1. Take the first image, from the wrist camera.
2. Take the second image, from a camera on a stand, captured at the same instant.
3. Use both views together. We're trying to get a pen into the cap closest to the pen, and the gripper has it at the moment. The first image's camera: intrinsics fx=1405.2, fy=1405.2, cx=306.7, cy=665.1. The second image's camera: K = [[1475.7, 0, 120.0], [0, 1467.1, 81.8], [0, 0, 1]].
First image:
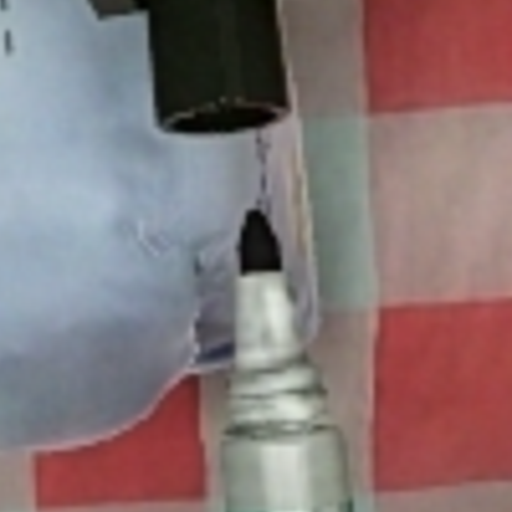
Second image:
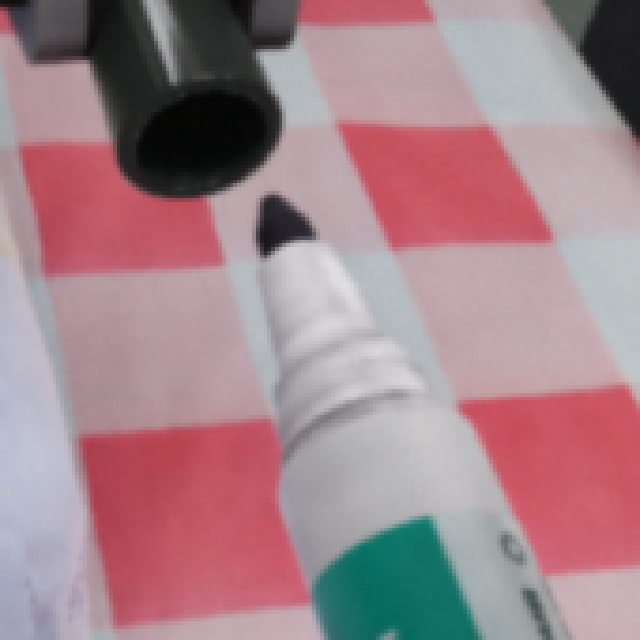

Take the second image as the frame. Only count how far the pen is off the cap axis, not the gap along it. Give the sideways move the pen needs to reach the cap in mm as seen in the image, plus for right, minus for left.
-4 mm
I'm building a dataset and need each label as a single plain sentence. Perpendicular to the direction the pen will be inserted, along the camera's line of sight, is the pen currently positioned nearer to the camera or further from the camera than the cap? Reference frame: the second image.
It is positioned nearer to the camera.
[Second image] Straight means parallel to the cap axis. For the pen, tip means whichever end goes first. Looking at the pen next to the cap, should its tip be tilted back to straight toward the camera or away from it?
Its tip should be tilted back away from the camera.
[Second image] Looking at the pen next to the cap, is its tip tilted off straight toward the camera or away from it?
Its tip is tilted off toward the camera.
